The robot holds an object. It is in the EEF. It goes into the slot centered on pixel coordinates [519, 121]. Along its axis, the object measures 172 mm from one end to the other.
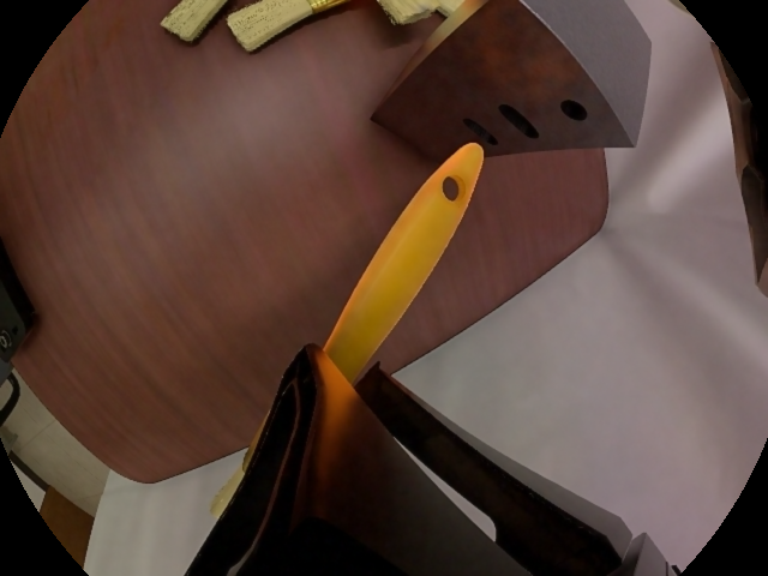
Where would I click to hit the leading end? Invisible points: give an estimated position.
(477, 145)
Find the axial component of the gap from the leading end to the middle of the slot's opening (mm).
16.2 mm
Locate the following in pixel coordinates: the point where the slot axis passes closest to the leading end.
(500, 159)
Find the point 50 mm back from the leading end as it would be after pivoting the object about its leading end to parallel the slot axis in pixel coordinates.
(398, 288)
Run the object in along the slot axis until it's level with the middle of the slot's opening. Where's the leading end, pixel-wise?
(497, 108)
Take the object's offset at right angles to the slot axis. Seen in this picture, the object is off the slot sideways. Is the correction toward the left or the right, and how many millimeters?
Toward the right, 8.0 mm
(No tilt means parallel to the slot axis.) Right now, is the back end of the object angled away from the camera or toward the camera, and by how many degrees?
Toward the camera, 6 degrees
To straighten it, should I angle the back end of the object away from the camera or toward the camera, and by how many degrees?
Away from the camera, 6 degrees
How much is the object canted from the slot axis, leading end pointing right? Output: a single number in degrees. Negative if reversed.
3
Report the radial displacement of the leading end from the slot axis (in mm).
8.0 mm
